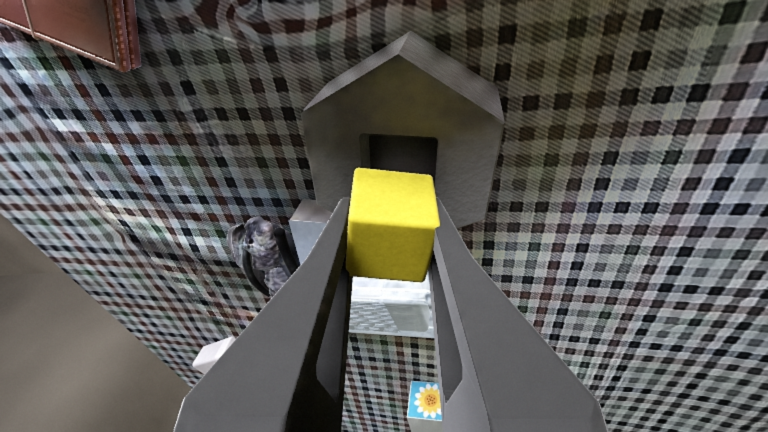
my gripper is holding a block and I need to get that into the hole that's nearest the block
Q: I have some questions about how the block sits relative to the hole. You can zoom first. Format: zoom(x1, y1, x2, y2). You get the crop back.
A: zoom(280, 90, 500, 310)
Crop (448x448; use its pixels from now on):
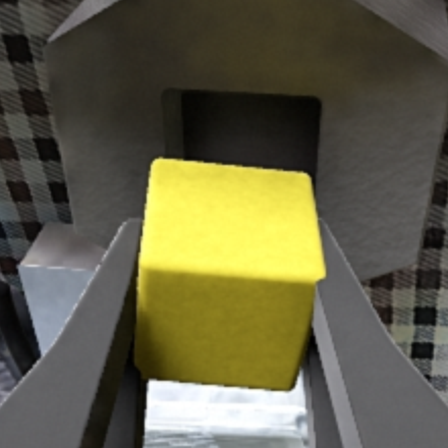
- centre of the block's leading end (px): (223, 224)
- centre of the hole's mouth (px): (240, 162)
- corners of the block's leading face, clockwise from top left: (152, 153), (312, 170), (284, 284), (144, 271)
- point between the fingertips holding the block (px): (224, 239)
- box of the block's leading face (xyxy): [144, 153, 312, 284]
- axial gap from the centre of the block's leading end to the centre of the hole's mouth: 18.3 mm
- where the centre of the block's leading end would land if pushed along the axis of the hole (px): (238, 171)
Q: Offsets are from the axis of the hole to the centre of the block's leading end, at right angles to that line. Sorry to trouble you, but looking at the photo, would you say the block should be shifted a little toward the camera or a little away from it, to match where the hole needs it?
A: toward
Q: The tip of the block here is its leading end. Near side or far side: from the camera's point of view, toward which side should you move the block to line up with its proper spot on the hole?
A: Near side
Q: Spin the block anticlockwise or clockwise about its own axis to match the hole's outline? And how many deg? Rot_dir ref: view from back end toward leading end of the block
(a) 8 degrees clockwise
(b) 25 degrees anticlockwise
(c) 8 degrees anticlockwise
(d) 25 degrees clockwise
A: c
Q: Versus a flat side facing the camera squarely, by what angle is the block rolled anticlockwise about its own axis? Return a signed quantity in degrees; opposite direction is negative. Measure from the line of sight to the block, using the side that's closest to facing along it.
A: -6
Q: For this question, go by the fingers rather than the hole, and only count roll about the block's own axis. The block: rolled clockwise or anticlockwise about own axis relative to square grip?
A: clockwise
